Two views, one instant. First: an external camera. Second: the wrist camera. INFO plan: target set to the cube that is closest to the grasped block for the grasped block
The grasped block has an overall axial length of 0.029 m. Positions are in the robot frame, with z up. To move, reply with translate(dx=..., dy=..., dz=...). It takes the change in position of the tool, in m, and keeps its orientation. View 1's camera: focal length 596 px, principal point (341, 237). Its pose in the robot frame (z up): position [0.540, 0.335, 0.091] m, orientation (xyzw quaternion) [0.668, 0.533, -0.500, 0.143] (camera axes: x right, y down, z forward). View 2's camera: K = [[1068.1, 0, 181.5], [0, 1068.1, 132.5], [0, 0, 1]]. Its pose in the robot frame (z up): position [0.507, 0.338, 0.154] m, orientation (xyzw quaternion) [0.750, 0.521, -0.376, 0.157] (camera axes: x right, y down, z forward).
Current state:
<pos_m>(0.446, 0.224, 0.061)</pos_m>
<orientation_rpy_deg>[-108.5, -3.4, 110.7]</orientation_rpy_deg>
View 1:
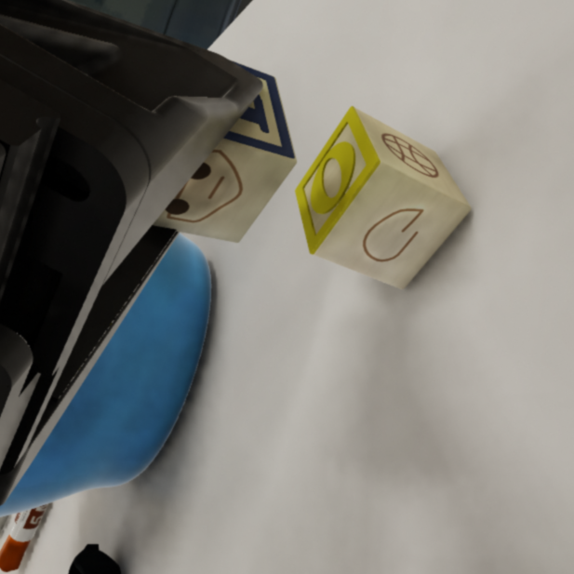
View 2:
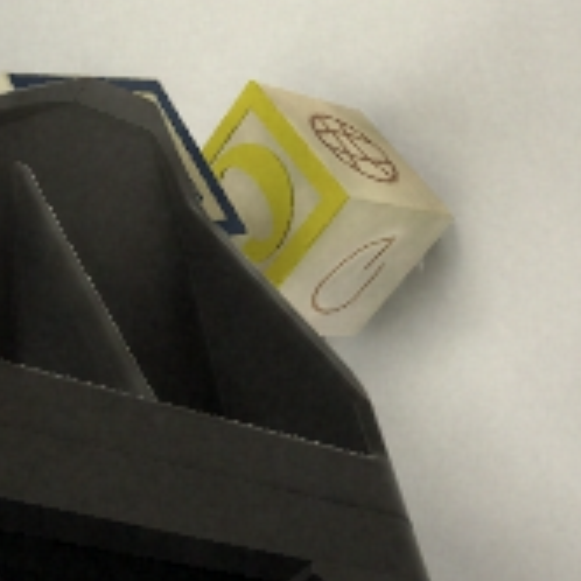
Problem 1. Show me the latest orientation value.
[-108.5, -3.4, 110.7]

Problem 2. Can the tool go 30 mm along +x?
translate(dx=0.030, dy=0.000, dz=0.000)
